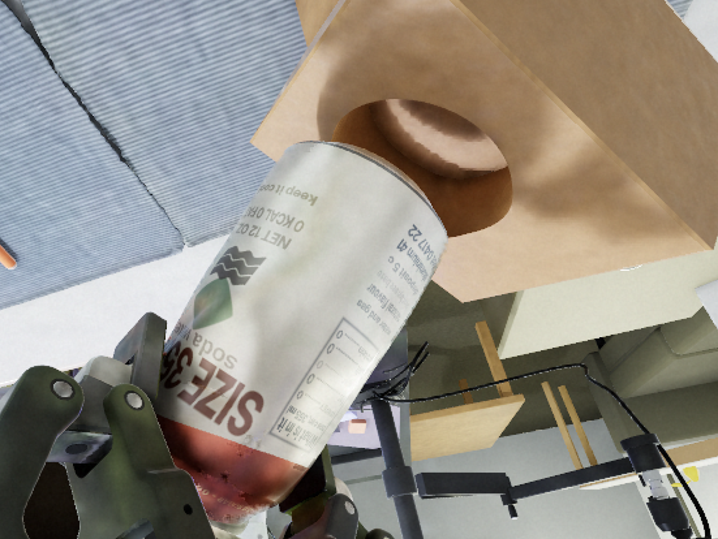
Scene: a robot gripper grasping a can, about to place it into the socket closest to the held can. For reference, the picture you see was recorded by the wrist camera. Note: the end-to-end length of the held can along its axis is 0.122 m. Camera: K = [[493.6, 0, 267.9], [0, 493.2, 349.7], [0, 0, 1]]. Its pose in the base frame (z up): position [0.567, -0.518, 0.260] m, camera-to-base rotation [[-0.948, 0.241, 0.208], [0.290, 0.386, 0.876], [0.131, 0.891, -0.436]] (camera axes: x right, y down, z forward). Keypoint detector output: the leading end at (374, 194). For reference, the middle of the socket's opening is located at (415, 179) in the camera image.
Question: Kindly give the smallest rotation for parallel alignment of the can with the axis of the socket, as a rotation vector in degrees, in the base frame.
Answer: [6, -10, -5]
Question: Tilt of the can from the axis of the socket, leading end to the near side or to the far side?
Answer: Near side
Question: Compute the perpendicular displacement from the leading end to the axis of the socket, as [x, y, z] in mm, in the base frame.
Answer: [-6.3, 9.3, 4.7]
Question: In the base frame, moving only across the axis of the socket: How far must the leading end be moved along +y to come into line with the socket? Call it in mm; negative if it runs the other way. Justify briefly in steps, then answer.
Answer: Move right ≈ 10.7 mm, along [-0.75, 0.37, 0.56]
Move to the far side ≈ 5.7 mm, along [0.29, 0.93, -0.22]
y: 10.7 × 0.37 + 5.7 × 0.93 = 9.3 mm
Final answer: 9.3
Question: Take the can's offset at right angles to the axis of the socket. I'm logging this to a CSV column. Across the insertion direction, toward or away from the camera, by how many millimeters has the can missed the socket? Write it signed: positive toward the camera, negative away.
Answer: 5.7
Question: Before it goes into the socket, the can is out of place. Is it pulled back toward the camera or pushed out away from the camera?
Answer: Pulled back
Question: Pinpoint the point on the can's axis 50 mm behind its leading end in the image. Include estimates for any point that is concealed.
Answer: (296, 311)
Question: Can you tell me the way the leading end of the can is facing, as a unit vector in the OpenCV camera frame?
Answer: [0.56, -0.83, 0.03]
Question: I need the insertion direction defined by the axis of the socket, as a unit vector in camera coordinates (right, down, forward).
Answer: [0.46, -0.86, 0.22]
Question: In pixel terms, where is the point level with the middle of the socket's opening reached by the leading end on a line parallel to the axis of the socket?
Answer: (394, 157)
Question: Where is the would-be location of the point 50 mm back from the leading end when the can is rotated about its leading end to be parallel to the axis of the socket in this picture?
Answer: (312, 313)
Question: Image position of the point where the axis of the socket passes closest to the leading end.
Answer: (397, 216)
